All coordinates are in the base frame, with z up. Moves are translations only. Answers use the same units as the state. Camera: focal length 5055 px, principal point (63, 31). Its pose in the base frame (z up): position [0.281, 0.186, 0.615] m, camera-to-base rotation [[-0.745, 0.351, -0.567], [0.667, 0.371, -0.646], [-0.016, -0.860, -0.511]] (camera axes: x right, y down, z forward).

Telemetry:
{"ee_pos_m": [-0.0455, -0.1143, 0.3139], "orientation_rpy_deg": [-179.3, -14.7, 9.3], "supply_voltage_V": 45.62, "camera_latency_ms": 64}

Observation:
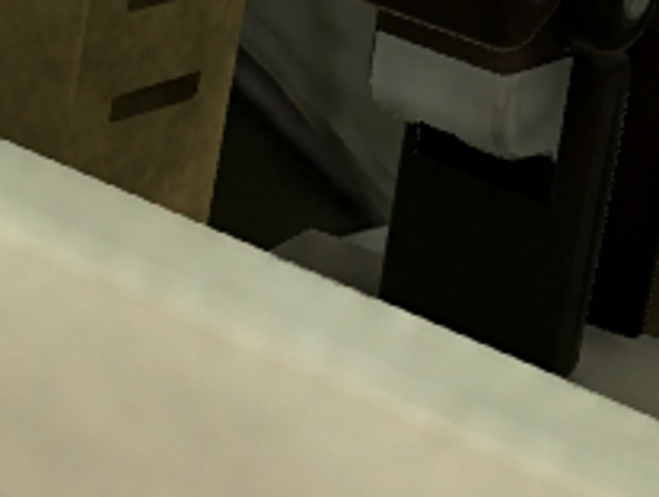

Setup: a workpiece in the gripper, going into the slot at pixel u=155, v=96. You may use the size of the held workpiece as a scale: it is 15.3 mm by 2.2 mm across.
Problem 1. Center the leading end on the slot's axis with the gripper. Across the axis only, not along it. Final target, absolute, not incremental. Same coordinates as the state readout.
[-0.0507, -0.1151, 0.3230]
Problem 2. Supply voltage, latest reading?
45.62 V
